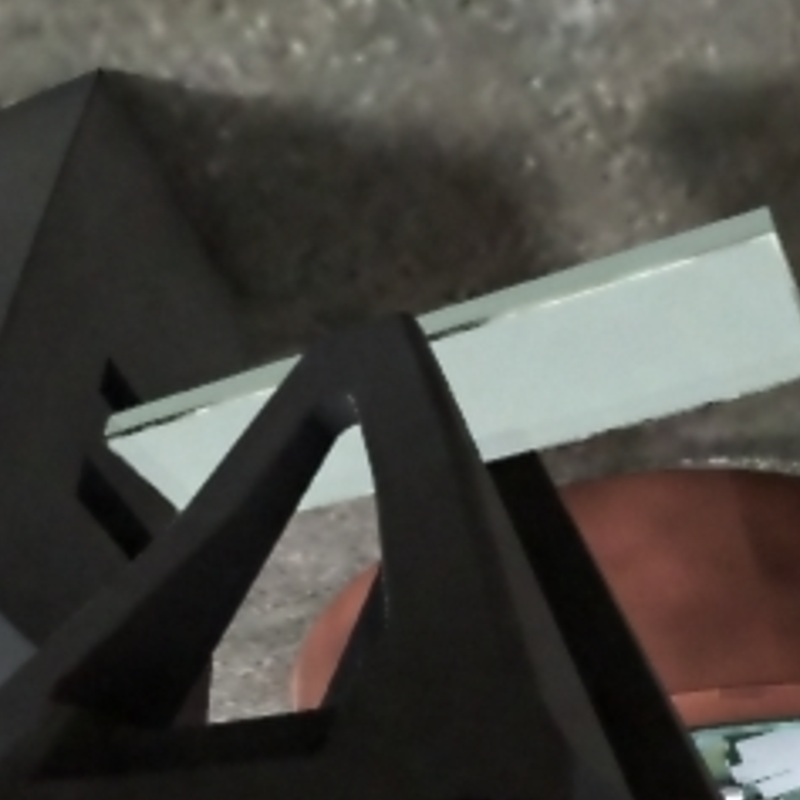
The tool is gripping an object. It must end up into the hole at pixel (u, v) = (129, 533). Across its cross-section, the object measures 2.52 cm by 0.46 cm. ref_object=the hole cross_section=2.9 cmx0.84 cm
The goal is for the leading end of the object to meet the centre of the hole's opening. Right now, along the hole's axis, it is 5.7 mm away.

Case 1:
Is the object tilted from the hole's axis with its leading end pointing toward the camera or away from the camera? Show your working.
If it were straight, the object would be seen about 65° from end-on
It's seen about 53° from end-on
Its rear end leans 65 - 53 = 12° toward the camera, so its leading end points away from the camera
Final answer: Away
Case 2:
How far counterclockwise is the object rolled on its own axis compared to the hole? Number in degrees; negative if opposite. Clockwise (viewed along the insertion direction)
2
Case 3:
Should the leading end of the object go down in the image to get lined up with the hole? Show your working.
Leading end at x=157, y=477, hole at x=129, y=533
Gap along the axis ≈ 5.7 mm
Pushed straight in, it lands at x=125, y=485
Its miss has a component of 47.7 px up in the image
Scale that way ≈ 6.59 px/mm
Offset = 47.7 / 6.59 = 7.2 mm
Final answer: Yes
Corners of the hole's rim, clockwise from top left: x=84, y=451, x=177, y=566, x=171, y=609, x=75, y=495
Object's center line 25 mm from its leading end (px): x=294, y=439
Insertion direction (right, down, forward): [-0.94, 0.27, 0.22]
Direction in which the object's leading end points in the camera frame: [-0.87, 0.27, 0.41]
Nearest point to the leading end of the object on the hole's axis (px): x=162, y=525
